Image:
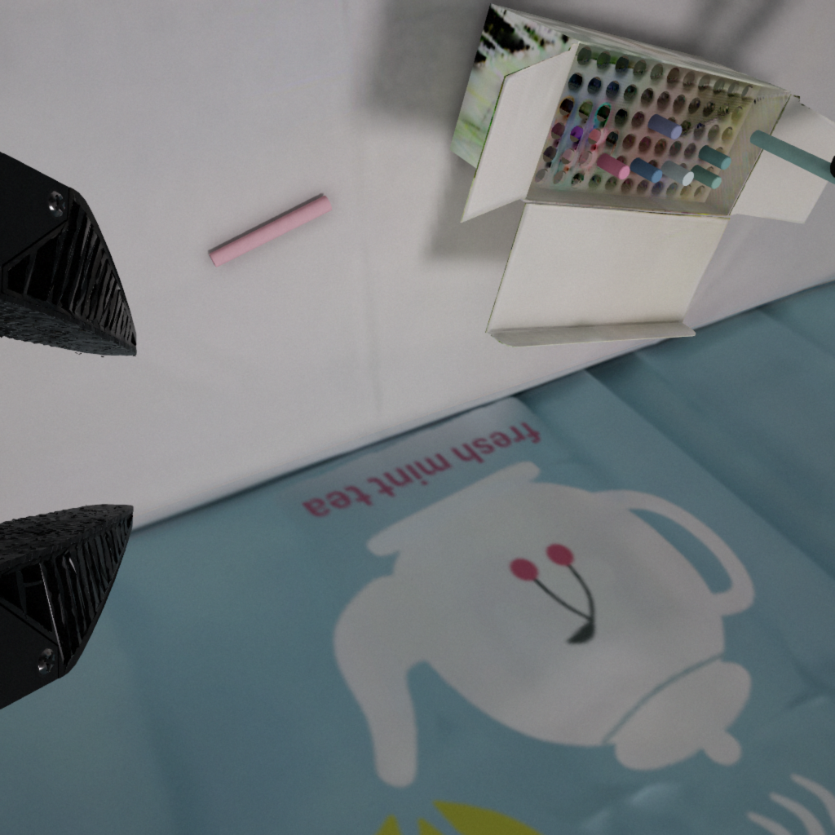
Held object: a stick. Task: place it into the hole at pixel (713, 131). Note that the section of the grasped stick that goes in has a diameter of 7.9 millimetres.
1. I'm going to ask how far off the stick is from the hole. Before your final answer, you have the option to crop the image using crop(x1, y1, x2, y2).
crop(690, 40, 820, 170)
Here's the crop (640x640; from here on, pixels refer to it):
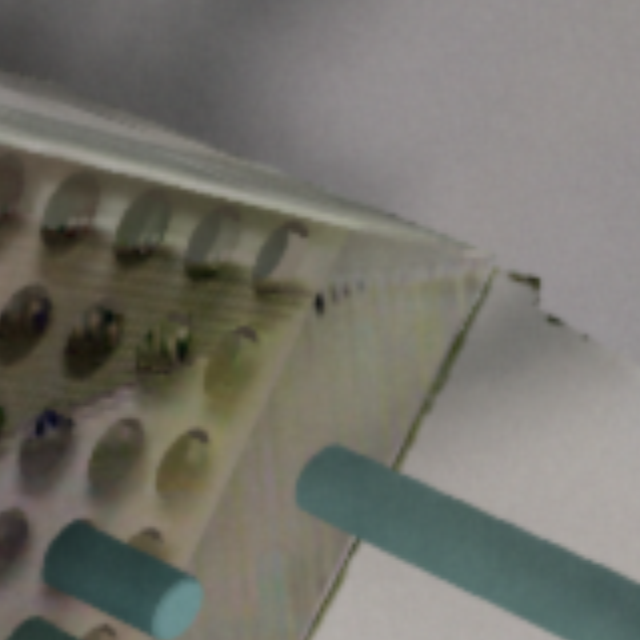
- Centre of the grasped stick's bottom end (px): (318, 476)
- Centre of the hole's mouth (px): (115, 453)
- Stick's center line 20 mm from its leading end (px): (450, 539)
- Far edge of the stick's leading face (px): (335, 484)
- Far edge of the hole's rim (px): (135, 462)
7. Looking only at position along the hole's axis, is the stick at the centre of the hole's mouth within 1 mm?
No
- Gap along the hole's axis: 25.7 mm
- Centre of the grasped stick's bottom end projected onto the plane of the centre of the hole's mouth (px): (156, 403)
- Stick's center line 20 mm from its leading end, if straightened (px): (452, 537)
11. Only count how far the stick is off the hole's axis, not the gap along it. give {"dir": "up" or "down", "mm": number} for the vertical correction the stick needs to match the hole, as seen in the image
{"dir": "down", "mm": 6.8}
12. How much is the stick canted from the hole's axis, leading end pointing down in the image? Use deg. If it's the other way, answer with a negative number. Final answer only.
-1
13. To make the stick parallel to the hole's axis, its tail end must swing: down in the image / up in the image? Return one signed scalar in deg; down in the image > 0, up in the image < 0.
-1
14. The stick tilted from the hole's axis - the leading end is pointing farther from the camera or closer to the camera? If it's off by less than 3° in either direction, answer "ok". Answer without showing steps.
ok
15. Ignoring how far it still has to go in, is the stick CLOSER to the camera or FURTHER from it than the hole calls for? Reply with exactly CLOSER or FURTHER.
FURTHER
